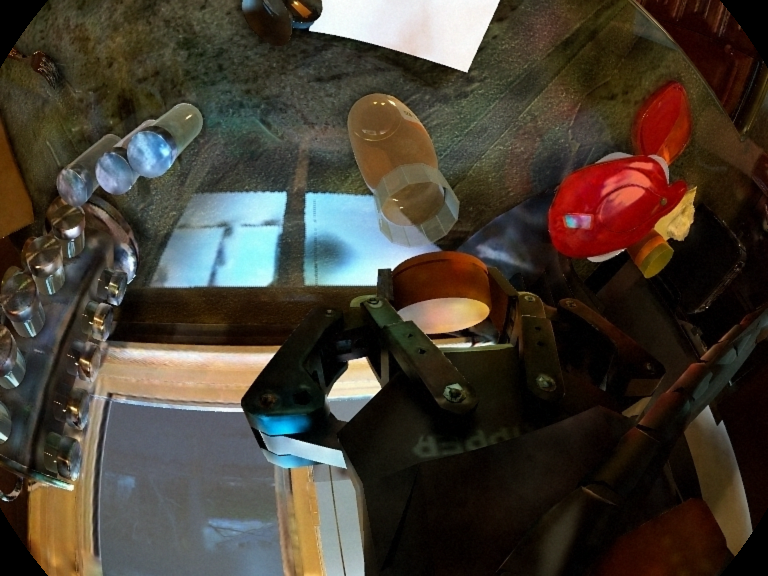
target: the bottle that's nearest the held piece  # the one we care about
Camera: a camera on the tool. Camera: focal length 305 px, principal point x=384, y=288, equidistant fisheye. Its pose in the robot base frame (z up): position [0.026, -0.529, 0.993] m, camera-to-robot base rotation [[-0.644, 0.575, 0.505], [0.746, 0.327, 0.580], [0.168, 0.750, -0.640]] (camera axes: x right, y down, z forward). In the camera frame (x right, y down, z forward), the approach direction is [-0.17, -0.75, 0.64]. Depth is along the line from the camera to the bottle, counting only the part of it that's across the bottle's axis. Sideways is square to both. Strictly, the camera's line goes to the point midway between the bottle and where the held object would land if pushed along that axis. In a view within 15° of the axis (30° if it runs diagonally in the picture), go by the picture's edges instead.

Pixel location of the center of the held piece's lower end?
x=438, y=277

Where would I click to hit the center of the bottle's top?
x=420, y=216

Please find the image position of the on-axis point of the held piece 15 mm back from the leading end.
x=440, y=302

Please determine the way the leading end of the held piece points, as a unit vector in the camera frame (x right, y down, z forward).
[-0.01, -0.88, 0.47]

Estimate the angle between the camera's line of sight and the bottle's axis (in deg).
39

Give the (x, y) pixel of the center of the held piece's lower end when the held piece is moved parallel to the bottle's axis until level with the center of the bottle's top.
x=424, y=241

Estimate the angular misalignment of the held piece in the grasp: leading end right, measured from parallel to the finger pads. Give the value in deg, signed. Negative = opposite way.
1

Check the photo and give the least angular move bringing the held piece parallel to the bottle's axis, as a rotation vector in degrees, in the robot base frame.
[1, -16, 0]

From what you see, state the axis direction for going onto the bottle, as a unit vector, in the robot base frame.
[0.00, 0.00, -1.00]

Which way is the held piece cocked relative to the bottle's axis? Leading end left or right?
right

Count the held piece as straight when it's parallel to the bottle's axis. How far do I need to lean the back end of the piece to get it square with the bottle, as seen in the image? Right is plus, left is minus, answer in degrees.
13°

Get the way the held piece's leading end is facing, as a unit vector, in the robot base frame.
[-0.27, -0.02, -0.96]

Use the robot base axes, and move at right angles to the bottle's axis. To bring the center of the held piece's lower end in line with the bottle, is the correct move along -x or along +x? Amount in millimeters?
12.3 mm -x

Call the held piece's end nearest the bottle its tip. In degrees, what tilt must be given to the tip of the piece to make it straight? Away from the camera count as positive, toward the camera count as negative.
+8°

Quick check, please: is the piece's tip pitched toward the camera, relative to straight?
Yes

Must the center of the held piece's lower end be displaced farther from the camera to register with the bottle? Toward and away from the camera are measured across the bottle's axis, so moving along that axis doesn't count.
no
